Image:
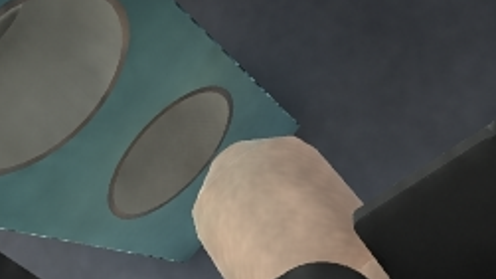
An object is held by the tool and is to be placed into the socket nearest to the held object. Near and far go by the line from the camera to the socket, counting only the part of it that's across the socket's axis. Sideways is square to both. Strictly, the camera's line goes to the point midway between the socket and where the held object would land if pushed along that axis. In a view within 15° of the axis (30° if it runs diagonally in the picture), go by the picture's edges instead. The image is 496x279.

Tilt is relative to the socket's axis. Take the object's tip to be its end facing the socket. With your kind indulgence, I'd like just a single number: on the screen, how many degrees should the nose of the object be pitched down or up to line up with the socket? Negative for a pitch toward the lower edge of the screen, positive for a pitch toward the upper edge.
-12°

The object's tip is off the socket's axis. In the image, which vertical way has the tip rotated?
Up
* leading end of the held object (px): [229, 155]
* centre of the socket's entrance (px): [173, 154]
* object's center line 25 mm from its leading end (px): [299, 249]
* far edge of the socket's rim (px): [197, 173]
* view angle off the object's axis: 71°
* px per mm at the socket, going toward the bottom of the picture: 4.6
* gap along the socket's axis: 9.6 mm
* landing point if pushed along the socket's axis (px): [198, 128]
